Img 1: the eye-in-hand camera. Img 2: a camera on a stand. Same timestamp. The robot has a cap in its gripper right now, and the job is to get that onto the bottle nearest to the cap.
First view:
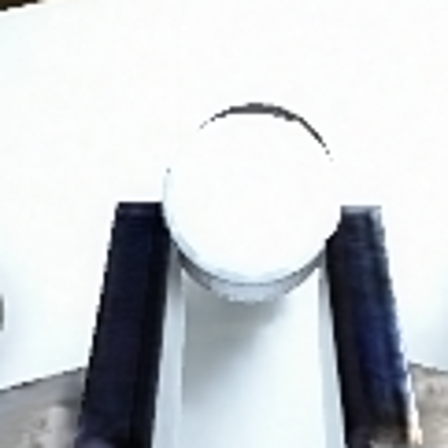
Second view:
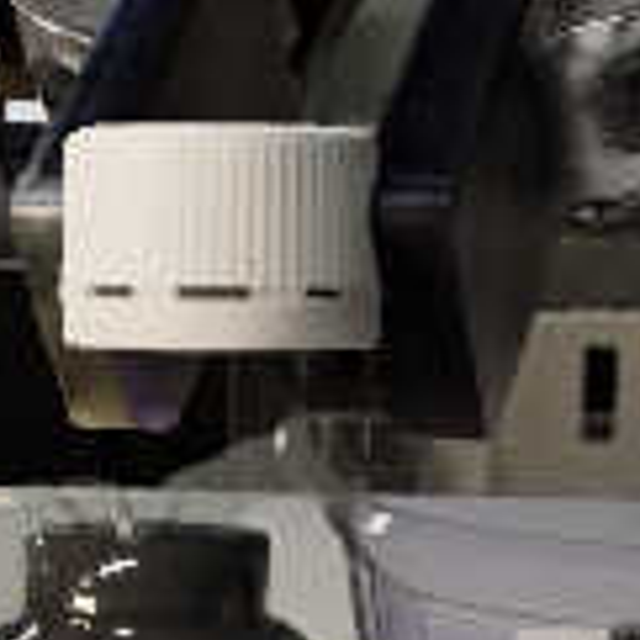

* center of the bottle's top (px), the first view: (257, 162)
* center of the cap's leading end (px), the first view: (249, 219)
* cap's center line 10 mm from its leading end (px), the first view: (250, 203)
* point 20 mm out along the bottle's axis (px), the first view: (258, 122)
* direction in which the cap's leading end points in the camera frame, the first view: [-0.01, 0.26, 0.97]
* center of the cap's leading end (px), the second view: (222, 343)
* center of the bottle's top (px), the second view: (146, 533)
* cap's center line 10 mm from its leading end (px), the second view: (221, 191)
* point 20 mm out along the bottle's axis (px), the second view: (146, 218)
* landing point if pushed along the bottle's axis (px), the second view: (220, 518)
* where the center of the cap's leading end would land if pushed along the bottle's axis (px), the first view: (249, 235)

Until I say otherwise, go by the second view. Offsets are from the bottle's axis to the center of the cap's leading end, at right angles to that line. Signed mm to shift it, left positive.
4.9 mm

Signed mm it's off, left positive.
-4.9 mm

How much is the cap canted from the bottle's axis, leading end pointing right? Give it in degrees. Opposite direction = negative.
0

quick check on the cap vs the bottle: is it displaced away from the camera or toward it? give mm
away from the camera, 9.4 mm

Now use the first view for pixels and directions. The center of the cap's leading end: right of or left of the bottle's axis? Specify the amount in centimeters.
left, 0.11 cm
